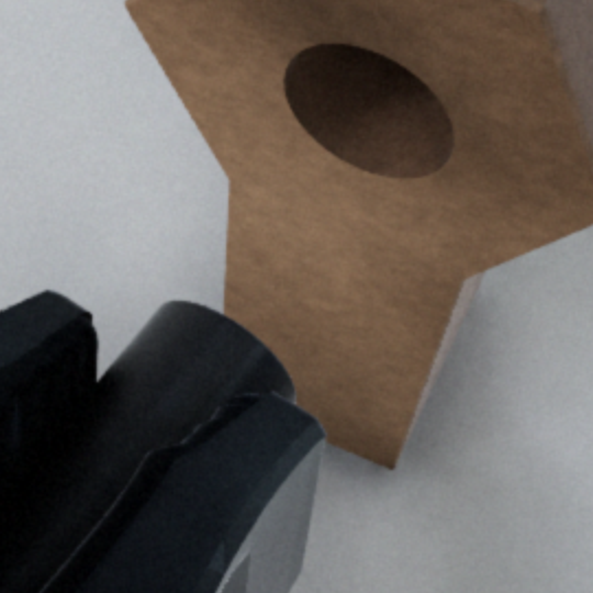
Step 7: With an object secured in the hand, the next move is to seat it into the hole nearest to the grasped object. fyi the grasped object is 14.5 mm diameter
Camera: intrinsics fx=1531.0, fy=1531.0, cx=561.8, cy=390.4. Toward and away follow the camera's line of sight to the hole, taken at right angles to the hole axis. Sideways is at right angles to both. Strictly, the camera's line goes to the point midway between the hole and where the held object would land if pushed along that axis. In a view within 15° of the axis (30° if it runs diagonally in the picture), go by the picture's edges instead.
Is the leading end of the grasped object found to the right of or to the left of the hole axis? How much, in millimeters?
Left, 0.5 mm
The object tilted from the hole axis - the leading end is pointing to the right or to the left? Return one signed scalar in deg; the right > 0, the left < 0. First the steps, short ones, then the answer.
Leading end at (227, 356)
20 mm back along its center line: (87, 535)
If it were straight, that would be at (120, 549)
The difference has a component of 35.3 px to the left
At about 12.61 px/mm, that's 35.3 / 12.61 = 2.8 mm
Its rear end leans asin(2.8 / 20) = 8° that way, so its leading end points to the right
Final answer: 8
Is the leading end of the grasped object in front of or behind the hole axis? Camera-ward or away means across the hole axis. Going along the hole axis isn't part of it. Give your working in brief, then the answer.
Leading end at (227, 356), hole at (368, 114)
Gap along the axis ≈ 23.9 mm
Pushed straight in, it lands at (336, 162)
Its miss has a component of 57.9 px away from the viewer
Scale that way ≈ 6.35 px/mm
Offset = 57.9 / 6.35 = 9.1 mm
Final answer: Behind
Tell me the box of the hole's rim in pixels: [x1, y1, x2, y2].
[283, 43, 453, 178]
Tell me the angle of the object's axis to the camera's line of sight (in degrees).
66°
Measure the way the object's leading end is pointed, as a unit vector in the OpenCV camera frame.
[0.46, -0.74, 0.50]
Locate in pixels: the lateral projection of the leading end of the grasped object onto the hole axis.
(256, 315)
